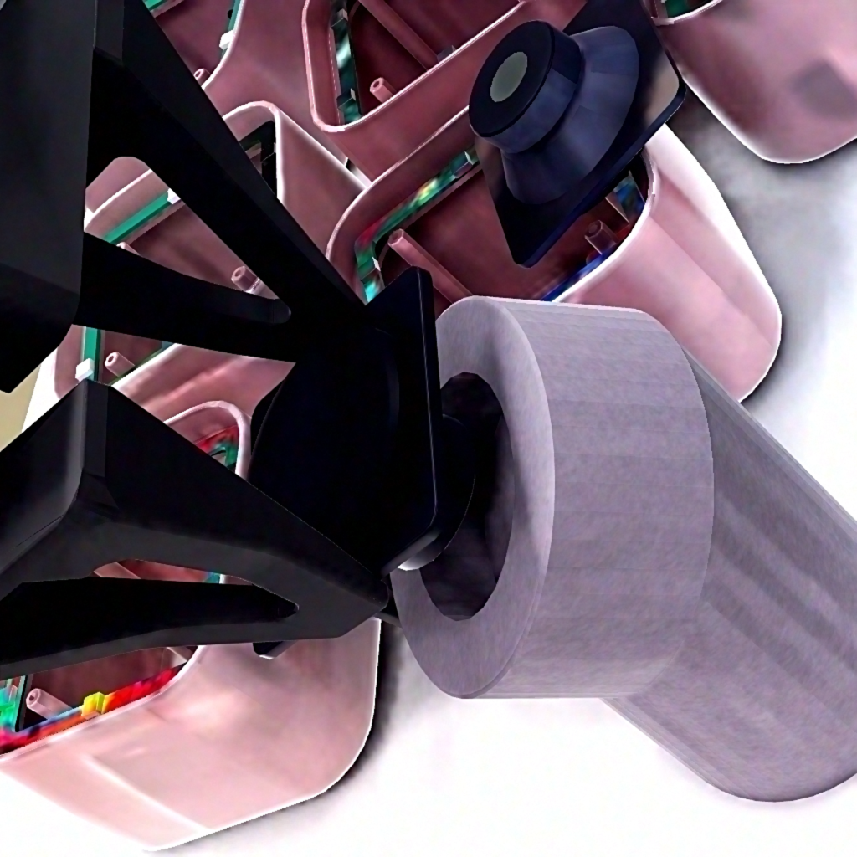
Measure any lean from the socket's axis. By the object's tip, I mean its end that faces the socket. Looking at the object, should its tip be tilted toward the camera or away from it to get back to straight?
toward

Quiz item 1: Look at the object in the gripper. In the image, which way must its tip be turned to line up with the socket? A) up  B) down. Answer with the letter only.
A

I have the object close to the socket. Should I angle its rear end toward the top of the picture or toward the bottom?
Bottom

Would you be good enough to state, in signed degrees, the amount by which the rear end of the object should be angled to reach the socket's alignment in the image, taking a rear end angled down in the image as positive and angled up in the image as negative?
+15°
